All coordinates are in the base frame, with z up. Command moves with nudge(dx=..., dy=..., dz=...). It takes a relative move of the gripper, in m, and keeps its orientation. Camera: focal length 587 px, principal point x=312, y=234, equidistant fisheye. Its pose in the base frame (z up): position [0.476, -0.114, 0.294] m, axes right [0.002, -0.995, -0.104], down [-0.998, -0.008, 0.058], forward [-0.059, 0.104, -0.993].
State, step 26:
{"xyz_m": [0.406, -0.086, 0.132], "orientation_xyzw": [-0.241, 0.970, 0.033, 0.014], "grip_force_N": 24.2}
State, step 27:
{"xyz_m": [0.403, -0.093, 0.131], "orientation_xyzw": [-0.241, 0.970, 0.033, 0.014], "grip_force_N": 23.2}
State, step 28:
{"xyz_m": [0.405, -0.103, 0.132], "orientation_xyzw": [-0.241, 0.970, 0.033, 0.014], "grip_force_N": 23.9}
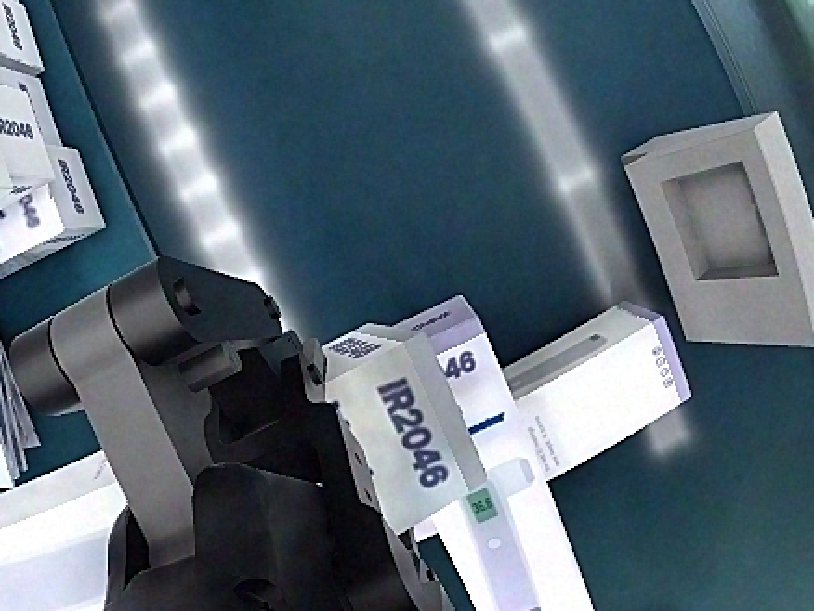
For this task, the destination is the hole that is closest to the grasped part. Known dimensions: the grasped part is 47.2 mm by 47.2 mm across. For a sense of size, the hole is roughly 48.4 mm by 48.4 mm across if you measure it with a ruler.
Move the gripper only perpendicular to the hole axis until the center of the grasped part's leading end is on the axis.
nudge(dx=-0.008, dy=-0.004, dz=0.000)

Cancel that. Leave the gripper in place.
nudge(dx=0.000, dy=0.000, dz=0.000)
